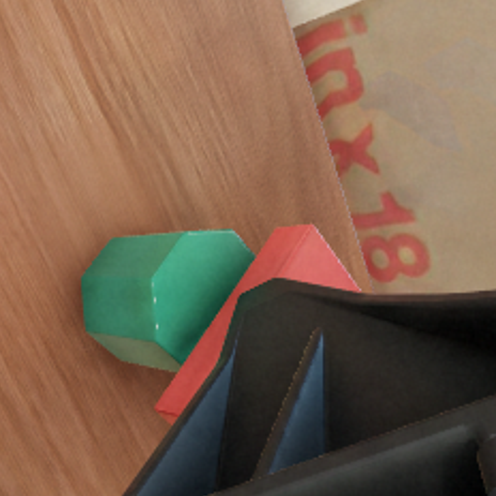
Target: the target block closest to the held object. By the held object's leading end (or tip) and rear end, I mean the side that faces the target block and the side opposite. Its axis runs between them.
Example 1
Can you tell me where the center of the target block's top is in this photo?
(215, 301)
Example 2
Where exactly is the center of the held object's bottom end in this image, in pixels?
(249, 344)
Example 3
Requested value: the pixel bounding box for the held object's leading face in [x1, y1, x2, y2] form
[151, 226, 326, 471]
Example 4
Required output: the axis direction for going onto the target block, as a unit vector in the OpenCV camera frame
[-0.65, -0.01, 0.76]
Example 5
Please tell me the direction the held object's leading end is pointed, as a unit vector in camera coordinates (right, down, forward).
[-0.66, 0.00, 0.75]
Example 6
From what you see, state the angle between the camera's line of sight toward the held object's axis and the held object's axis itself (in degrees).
42°
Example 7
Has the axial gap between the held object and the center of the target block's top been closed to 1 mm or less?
No
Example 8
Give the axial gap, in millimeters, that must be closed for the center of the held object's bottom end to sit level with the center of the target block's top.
4.5 mm
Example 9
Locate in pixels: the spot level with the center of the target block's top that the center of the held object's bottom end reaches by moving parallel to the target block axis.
(238, 342)
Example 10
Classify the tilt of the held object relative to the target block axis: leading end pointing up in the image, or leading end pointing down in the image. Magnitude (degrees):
Down, 1°
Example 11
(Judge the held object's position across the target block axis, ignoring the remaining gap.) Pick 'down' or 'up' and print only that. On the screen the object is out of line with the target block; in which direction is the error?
down
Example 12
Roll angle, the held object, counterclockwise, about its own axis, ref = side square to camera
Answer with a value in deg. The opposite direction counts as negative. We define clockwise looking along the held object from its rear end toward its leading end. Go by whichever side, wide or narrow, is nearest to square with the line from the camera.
-33
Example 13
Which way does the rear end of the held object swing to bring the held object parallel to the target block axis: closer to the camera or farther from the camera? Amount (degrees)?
0°
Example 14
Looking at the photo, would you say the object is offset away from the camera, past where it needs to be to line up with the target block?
Yes
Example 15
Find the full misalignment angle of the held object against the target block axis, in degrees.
1°
